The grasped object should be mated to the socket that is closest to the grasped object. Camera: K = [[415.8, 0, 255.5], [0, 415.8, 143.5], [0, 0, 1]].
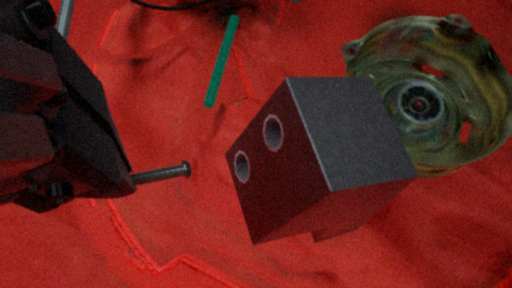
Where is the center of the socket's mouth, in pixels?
(241, 166)
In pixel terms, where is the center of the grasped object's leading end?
(190, 168)
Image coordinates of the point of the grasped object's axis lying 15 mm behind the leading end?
(145, 177)
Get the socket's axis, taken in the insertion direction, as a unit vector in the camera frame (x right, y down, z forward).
[0.86, -0.08, 0.51]
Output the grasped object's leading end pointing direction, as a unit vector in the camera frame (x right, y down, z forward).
[0.94, -0.18, 0.29]
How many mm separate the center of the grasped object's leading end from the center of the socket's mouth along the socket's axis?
19.0 mm
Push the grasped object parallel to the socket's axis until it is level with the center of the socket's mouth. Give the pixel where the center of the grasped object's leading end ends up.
(240, 162)
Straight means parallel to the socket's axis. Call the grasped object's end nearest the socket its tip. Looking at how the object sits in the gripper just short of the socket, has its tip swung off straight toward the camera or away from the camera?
Its tip has swung 14° toward the camera.
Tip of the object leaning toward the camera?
Yes
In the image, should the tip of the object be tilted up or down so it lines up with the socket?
down
